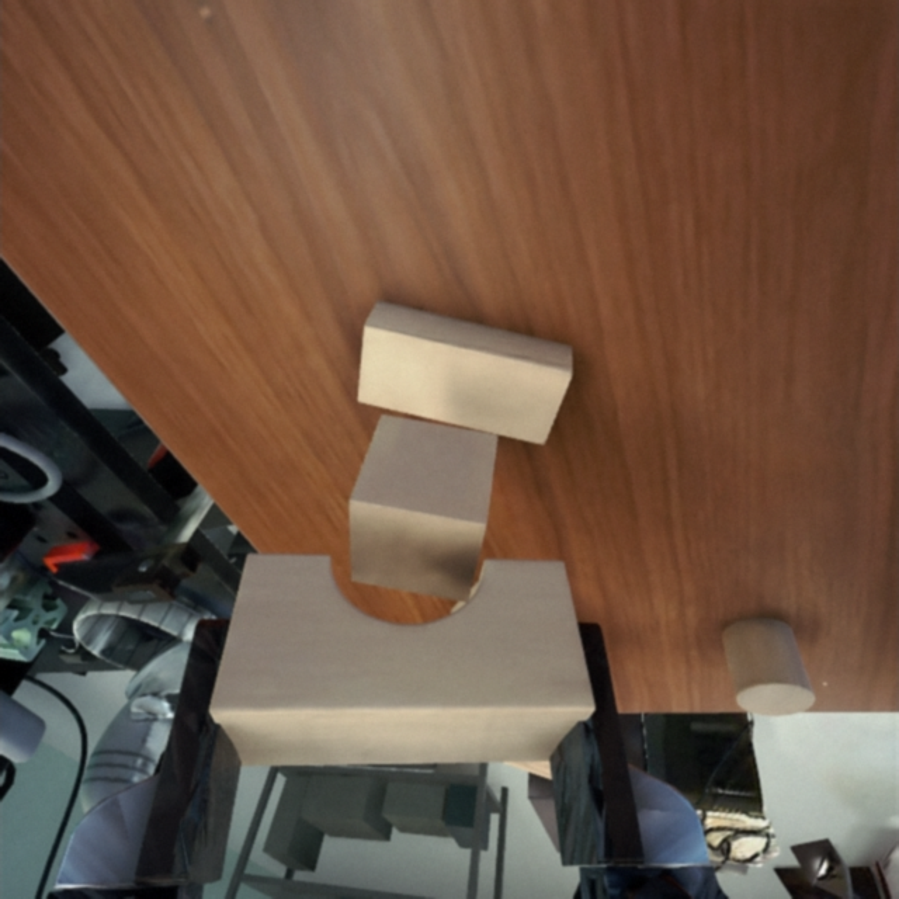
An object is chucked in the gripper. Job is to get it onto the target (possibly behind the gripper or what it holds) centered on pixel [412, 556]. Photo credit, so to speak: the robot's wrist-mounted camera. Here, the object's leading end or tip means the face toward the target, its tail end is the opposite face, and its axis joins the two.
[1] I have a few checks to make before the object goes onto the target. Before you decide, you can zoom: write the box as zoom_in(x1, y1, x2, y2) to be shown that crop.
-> zoom_in(130, 330, 680, 880)
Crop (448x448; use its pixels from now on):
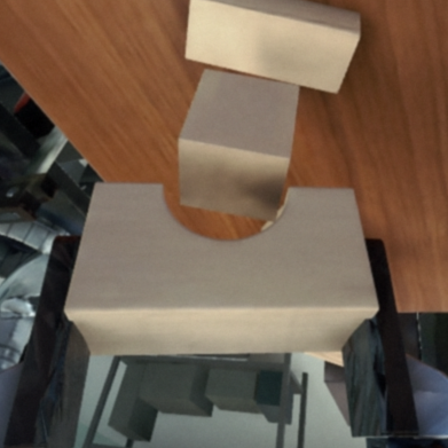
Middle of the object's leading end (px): (224, 214)
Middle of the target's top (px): (230, 184)
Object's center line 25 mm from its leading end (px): (223, 317)
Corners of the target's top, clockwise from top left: (176, 138), (291, 159), (276, 224), (178, 205)
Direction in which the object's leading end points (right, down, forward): [-0.04, -0.72, 0.69]
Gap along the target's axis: 9.6 mm
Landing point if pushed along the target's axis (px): (232, 184)
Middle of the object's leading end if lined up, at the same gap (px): (222, 214)
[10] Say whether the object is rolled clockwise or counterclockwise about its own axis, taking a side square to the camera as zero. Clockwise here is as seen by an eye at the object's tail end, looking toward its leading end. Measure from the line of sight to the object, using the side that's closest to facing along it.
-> Clockwise
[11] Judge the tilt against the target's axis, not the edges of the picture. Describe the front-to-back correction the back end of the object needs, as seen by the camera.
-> Leaning toward the camera
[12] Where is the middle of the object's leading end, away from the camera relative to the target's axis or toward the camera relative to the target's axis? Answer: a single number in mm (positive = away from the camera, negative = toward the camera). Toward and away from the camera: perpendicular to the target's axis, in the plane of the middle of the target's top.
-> -0.2
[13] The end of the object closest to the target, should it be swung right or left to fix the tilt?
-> It should be swung right.
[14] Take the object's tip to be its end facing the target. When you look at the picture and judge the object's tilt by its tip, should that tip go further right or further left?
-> The tip should go further right.
